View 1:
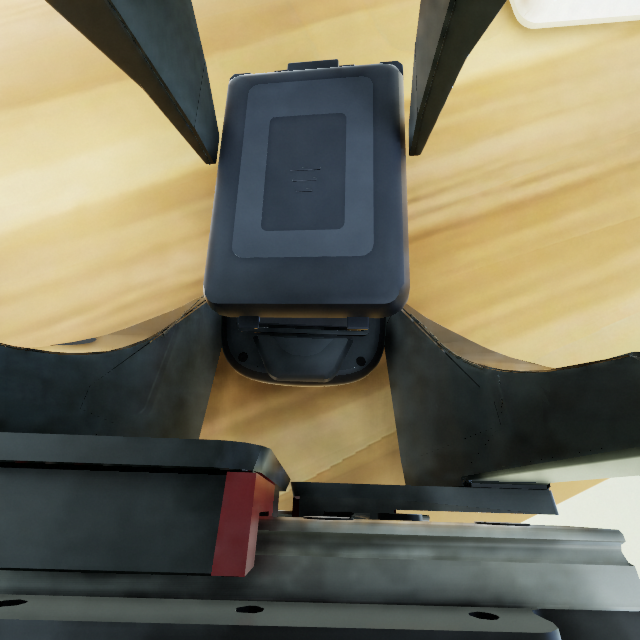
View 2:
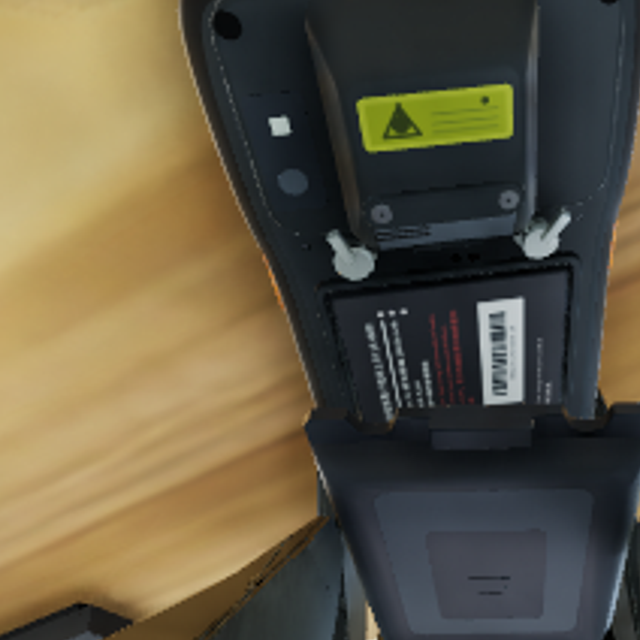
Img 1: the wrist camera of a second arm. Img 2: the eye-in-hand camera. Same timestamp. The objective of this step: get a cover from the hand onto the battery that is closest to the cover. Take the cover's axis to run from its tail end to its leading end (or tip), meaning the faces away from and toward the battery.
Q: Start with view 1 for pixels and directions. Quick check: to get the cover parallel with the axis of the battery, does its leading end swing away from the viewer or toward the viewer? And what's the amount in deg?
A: Away, 1.3 deg

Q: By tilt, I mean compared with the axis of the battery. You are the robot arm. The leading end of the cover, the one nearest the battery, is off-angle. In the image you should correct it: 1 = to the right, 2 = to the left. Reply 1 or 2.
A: 2

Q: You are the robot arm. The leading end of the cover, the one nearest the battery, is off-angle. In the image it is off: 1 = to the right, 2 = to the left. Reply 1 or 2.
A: 1
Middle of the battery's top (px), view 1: [307, 243]
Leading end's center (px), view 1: [309, 188]
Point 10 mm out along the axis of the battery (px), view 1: [307, 232]
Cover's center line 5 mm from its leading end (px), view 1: [306, 178]
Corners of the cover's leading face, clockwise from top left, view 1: [231, 81], [403, 67], [411, 330], [201, 328]
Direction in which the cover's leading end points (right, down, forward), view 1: [0.11, 0.24, 0.97]
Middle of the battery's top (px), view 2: [463, 404]
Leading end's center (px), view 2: [489, 543]
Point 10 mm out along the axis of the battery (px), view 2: [468, 436]
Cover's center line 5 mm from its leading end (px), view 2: [489, 563]
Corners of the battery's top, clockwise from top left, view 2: [329, 300], [573, 272], [556, 477], [382, 501]
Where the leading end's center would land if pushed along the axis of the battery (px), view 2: [465, 405]
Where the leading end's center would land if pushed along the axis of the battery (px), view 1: [308, 244]
